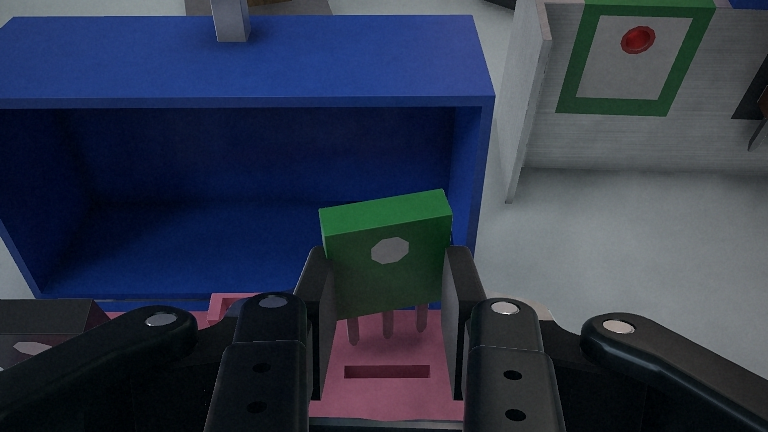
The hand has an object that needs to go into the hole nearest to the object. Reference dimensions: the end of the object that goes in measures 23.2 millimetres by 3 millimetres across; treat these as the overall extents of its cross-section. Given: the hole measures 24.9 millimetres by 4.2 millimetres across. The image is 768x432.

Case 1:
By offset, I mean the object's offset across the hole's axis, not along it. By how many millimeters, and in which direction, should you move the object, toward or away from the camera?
9.5 mm toward the camera

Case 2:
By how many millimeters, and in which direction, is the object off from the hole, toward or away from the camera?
9.5 mm away from the camera

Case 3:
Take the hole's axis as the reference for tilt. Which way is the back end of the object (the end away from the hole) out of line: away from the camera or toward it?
Away from the camera

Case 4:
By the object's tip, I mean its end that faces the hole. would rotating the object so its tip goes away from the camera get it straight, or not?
yes

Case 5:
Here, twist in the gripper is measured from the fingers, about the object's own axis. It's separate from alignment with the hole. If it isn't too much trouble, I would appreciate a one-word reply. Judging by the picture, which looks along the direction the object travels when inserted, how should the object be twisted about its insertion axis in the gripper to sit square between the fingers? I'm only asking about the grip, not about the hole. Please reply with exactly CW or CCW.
CW

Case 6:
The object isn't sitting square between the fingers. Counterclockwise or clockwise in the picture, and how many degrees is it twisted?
Counterclockwise, 14°

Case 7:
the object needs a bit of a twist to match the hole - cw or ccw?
cw

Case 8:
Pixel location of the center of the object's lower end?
(387, 337)

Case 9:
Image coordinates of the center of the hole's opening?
(387, 371)

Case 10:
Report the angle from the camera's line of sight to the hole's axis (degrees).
25

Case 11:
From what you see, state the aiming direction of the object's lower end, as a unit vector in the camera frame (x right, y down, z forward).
[0.01, 0.69, 0.73]

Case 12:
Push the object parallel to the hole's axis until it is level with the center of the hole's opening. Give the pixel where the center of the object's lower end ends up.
(387, 342)

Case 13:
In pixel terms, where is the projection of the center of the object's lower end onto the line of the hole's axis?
(387, 367)

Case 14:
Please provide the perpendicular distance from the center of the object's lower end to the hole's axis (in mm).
9.5
